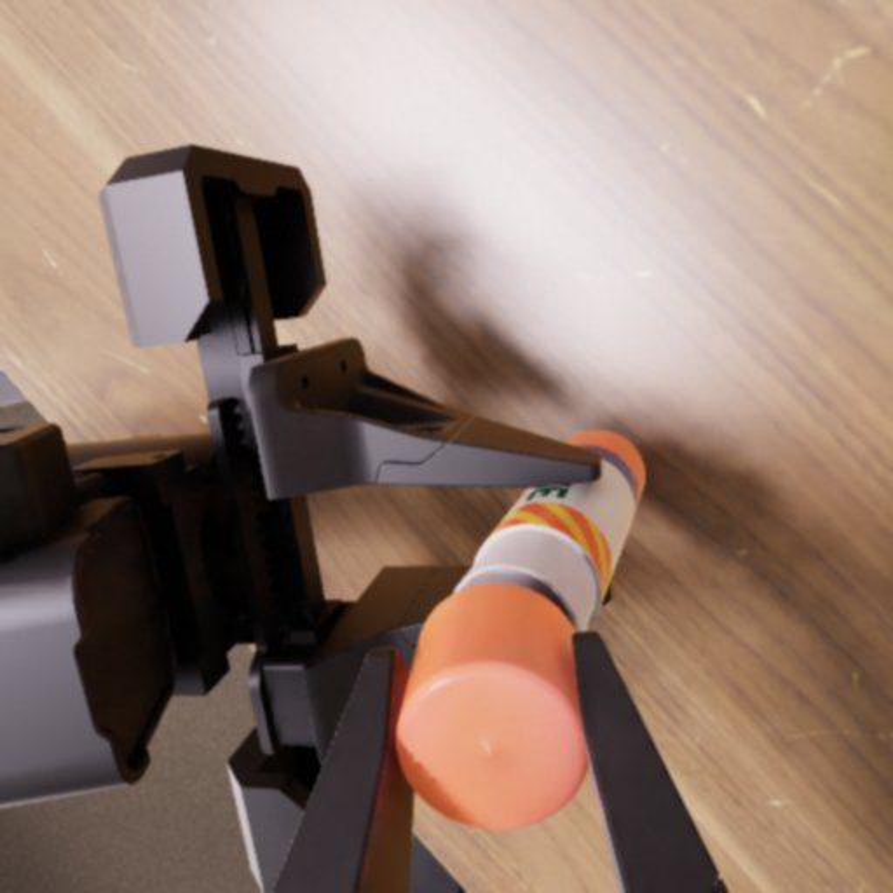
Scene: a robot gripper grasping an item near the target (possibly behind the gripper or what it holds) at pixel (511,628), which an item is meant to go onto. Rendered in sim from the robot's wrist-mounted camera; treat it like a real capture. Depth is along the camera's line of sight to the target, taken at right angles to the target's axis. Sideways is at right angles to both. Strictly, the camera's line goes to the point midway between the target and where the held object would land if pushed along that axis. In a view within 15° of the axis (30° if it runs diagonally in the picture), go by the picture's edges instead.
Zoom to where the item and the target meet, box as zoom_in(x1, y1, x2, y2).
zoom_in(290, 510, 610, 830)
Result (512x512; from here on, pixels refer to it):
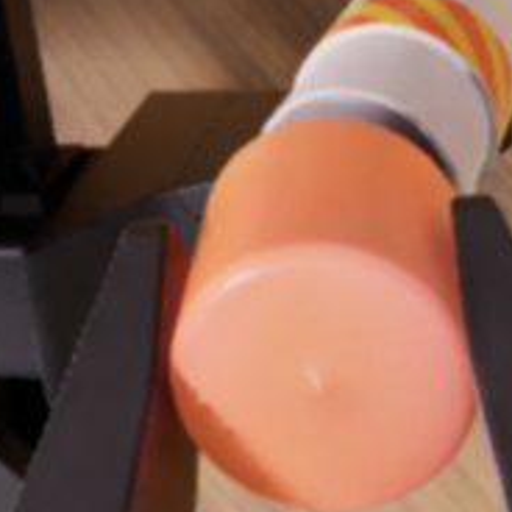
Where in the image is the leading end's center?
(333, 235)
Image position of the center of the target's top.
(353, 190)
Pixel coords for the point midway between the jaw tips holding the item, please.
(292, 226)
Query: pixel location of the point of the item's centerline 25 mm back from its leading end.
(321, 390)
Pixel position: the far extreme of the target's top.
(309, 269)
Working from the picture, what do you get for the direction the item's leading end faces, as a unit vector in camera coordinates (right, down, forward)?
[0.10, -0.26, 0.96]
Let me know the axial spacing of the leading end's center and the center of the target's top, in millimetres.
9.7 mm
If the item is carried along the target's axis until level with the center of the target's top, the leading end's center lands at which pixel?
(357, 191)
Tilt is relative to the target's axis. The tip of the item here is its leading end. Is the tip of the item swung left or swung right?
It's swung left.
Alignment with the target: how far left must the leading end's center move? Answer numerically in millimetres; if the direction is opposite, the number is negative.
0.4
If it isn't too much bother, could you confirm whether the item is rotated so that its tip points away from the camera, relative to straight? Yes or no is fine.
Yes
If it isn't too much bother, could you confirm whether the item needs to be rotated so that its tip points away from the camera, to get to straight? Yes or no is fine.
No
